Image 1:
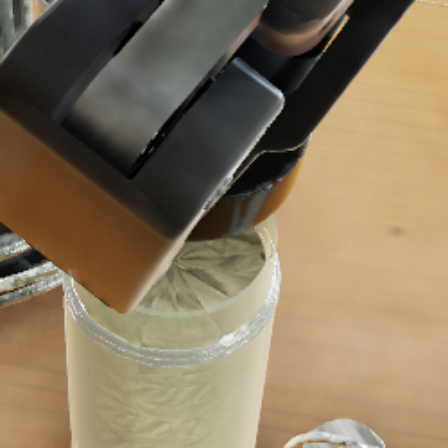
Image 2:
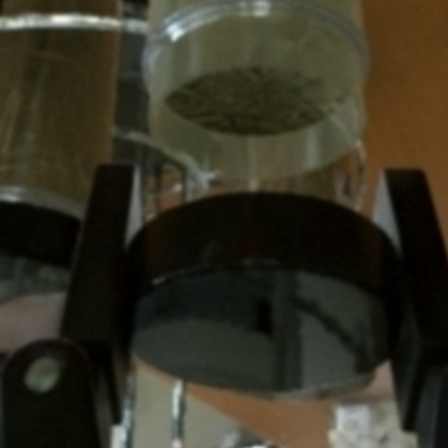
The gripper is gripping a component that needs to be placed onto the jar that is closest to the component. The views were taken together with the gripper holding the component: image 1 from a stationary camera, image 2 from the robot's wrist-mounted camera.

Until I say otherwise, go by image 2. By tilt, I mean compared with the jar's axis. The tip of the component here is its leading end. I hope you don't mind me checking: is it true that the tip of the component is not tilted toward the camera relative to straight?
Yes
